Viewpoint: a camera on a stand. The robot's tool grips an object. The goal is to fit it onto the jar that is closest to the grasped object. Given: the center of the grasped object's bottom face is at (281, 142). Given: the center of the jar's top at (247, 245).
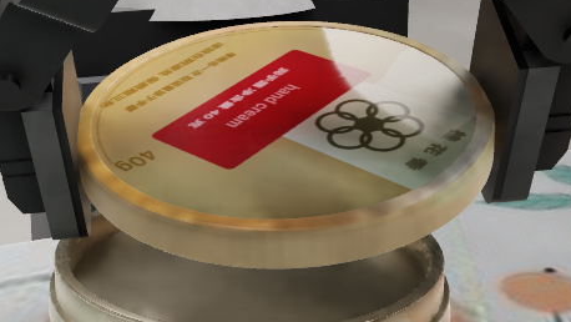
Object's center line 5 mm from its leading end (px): (280, 118)
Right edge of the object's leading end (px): (490, 134)
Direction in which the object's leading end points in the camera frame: [0.09, 0.89, 0.44]
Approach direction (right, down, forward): [0.02, 0.98, 0.22]
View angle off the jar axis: 67 deg
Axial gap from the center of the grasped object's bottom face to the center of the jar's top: 19.8 mm
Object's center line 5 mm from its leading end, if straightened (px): (281, 115)
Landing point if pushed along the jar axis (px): (281, 243)

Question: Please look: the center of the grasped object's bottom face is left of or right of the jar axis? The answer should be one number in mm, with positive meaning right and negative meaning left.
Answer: +6.3

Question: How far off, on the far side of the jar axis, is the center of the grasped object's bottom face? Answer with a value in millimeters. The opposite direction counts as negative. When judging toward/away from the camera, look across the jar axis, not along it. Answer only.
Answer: +1.3

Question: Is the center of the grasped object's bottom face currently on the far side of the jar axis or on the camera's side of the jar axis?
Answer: Far side

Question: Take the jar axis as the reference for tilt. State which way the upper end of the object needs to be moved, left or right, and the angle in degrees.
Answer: Right, 3 degrees

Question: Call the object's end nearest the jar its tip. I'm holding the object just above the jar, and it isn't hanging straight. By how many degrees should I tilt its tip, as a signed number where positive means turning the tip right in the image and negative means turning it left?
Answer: -3°

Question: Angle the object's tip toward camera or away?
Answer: toward

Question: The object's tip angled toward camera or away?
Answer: away
